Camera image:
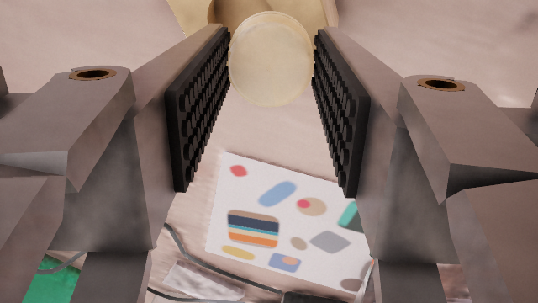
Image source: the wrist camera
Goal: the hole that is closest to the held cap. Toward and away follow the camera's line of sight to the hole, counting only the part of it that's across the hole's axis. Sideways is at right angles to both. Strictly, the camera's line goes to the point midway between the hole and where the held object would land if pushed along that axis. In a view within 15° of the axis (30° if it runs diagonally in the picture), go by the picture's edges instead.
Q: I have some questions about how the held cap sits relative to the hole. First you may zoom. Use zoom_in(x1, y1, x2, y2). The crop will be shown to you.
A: zoom_in(150, 0, 450, 300)
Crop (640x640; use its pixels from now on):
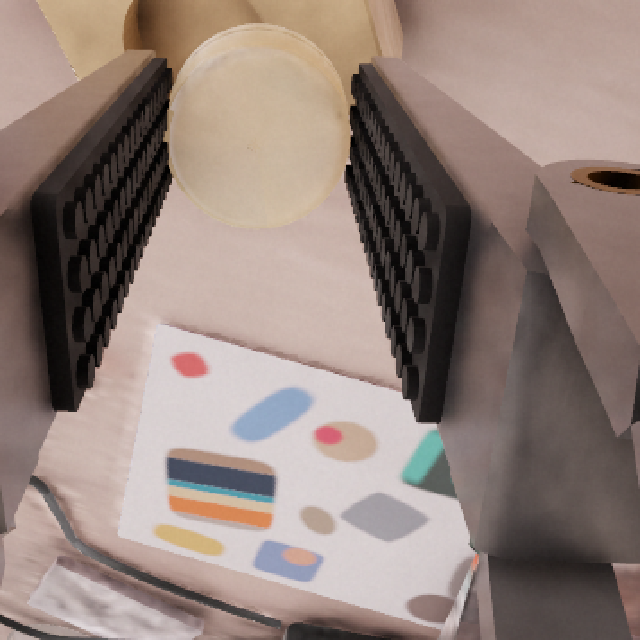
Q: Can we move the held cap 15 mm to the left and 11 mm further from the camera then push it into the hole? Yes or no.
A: No. Swing the held cap's rear end 3 degrees to the left and 17 degrees further from the camera, pivoting on its leading end. Then make that move, and guide it straight in.
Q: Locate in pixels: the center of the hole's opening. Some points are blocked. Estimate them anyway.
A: [195, 50]
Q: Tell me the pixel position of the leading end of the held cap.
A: [258, 115]
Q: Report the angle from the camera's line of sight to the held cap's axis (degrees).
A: 15 degrees
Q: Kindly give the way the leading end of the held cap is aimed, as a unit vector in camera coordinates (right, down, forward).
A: [0.02, -0.50, 0.87]
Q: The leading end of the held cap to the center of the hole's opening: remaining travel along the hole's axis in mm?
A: 30 mm
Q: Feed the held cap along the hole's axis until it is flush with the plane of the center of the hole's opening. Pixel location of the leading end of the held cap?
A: [284, 40]
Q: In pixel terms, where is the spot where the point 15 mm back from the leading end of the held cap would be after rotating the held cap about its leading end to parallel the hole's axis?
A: [241, 162]
